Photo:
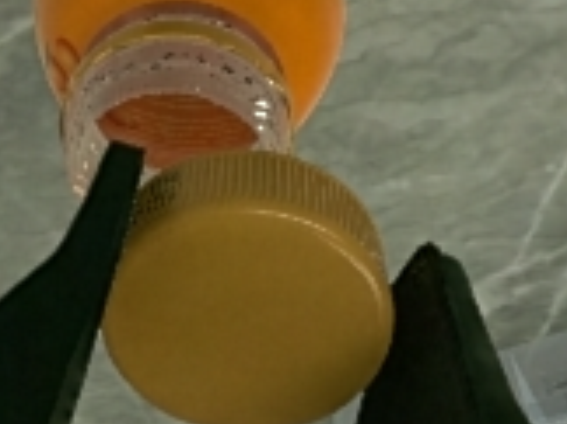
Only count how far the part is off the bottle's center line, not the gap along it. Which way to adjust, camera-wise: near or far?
Near.

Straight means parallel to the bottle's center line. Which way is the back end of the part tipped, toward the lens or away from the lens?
Toward the lens

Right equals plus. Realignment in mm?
-12 mm

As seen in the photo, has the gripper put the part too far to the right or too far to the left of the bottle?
It has put it too far to the right.

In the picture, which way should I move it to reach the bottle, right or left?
left
